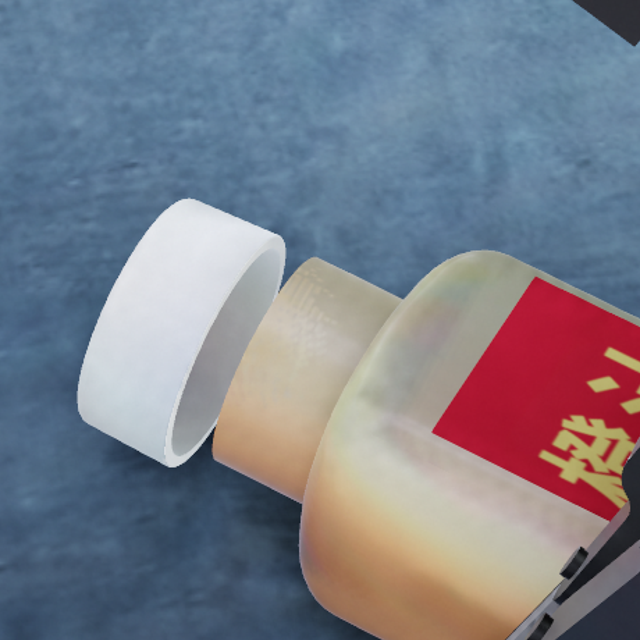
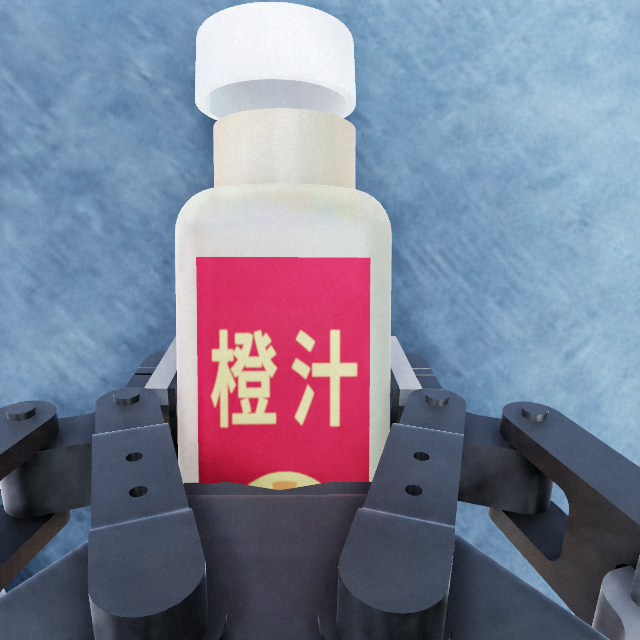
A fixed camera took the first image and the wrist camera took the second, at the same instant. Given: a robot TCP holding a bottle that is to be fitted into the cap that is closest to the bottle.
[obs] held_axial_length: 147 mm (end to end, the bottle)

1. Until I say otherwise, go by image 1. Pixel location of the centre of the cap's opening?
x=226, y=352

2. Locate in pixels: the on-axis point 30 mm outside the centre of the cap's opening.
x=399, y=435

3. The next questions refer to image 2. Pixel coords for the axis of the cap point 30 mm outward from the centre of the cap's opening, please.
x=277, y=228

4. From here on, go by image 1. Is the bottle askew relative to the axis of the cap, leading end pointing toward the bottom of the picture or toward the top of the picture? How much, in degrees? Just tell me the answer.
1° up

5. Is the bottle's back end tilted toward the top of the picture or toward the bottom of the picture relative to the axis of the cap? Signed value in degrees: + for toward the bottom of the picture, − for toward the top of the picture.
1

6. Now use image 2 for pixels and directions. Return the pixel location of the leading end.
x=285, y=131

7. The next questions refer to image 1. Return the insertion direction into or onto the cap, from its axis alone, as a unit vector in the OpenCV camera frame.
[-0.88, -0.42, 0.19]

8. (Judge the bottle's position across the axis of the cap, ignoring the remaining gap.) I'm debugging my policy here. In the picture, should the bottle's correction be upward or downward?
Downward

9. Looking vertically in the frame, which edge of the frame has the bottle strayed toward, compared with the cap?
The top edge

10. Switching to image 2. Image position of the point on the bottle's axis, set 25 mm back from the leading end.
x=285, y=232

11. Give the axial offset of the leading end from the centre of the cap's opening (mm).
6.0

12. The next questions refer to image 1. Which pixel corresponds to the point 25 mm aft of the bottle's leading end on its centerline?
x=410, y=430

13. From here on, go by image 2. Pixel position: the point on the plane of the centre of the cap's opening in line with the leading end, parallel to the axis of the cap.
x=284, y=106

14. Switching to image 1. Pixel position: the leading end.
x=267, y=359

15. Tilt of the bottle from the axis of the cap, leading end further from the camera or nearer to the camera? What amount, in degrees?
0°

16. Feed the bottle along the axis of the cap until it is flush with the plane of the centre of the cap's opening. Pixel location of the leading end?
x=232, y=342

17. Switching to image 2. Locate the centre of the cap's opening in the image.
x=276, y=106

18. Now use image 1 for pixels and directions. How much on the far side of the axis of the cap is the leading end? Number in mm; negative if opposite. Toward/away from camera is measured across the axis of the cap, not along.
1.1
